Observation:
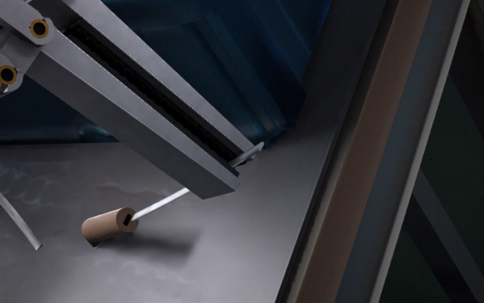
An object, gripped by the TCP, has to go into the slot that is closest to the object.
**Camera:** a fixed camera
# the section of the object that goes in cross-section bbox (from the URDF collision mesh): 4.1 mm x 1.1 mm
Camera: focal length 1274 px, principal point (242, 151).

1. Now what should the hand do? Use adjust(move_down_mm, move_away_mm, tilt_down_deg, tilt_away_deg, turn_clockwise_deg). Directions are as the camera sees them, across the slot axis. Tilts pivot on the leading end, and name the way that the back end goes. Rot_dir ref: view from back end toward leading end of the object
adjust(0.2, -1.8, 5, 4, -1)
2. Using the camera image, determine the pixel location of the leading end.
(134, 217)
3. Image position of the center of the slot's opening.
(127, 219)
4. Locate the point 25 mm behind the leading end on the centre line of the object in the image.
(155, 205)
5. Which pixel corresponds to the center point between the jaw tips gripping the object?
(223, 169)
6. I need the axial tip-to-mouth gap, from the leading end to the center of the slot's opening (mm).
3 mm
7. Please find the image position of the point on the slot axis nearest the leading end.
(130, 219)
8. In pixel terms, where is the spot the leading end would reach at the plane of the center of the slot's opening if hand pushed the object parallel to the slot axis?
(131, 218)
